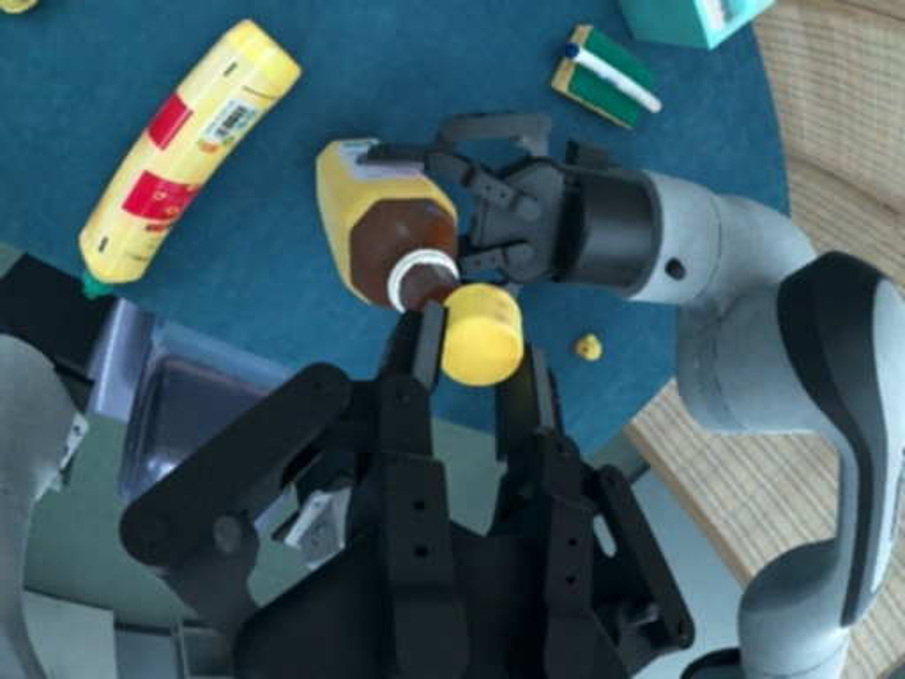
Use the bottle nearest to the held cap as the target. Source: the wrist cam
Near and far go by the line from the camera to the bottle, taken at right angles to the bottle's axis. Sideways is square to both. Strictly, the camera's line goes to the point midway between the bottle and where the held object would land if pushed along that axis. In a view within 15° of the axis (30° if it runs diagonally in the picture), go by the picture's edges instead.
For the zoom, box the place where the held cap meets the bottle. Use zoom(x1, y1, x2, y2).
zoom(360, 200, 570, 410)
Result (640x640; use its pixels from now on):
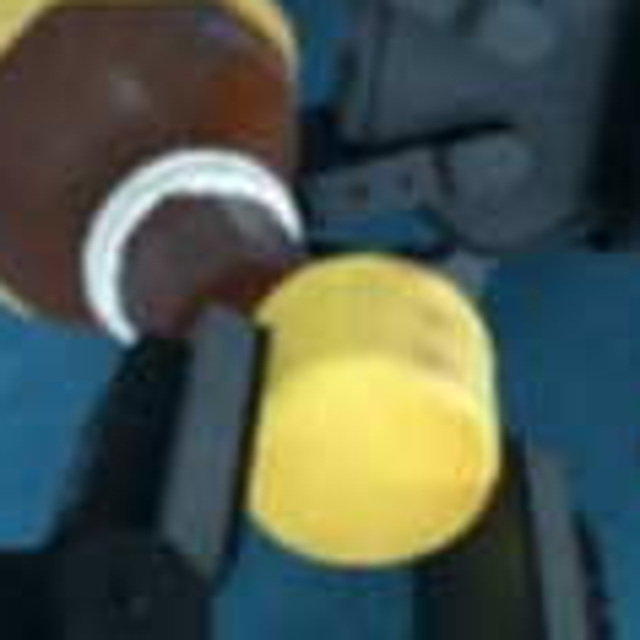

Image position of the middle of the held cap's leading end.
[362, 363]

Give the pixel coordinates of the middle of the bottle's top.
[247, 336]

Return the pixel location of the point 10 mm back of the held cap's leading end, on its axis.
[360, 416]

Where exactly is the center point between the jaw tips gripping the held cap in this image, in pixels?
[346, 471]

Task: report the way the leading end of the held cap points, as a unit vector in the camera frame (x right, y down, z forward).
[0.07, -0.63, 0.78]

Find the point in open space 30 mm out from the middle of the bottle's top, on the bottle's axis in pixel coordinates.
[350, 492]

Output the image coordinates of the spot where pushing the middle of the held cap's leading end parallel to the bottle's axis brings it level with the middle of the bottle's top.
[320, 307]

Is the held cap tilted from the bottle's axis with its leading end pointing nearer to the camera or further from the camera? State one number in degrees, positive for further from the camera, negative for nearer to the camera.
14.2

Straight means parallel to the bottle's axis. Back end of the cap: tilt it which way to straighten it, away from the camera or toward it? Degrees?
Away from the camera, 14.2°

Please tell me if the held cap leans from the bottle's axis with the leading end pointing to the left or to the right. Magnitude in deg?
22.4 degrees right

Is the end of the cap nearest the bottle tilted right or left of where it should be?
right

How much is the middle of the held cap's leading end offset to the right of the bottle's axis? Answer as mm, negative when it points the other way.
9
